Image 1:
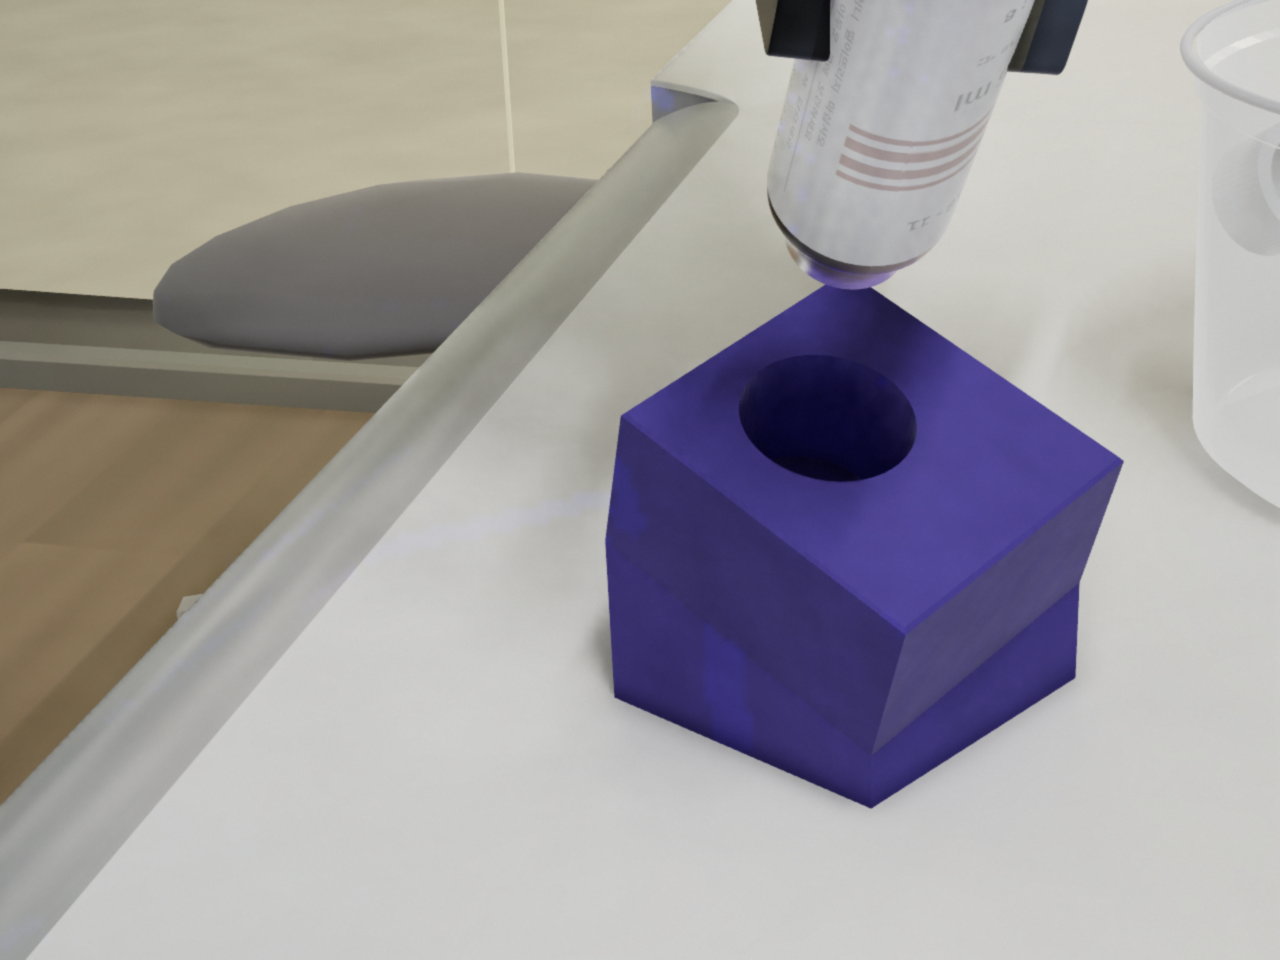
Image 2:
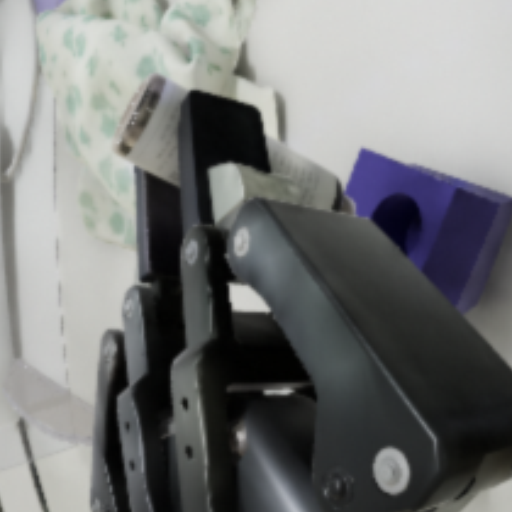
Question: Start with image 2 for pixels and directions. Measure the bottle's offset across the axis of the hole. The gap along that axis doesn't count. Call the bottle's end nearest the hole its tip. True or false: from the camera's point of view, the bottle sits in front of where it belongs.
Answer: True
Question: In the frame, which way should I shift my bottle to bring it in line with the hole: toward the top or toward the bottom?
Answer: top
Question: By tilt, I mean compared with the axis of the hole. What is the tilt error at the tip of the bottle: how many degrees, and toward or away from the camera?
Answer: 8° toward the camera
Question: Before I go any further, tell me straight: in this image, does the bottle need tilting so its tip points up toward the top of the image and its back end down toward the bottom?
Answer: Yes
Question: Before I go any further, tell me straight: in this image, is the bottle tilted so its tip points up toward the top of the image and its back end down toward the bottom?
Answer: No
